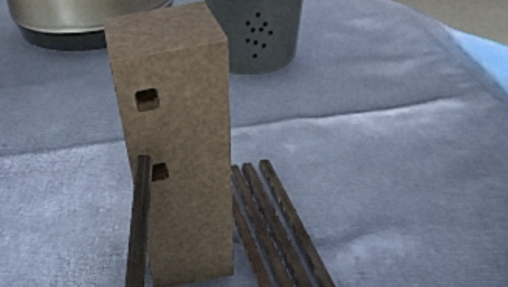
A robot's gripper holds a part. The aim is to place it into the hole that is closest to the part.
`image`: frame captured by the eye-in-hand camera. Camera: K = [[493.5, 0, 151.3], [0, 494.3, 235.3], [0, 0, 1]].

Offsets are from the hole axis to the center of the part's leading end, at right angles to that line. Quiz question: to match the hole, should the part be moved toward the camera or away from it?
Away from it
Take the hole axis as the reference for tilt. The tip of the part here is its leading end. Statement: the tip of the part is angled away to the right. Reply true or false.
true
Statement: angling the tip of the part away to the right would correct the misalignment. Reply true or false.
false
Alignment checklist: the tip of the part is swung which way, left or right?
right
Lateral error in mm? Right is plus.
-4 mm
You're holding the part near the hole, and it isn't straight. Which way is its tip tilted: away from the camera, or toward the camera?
toward
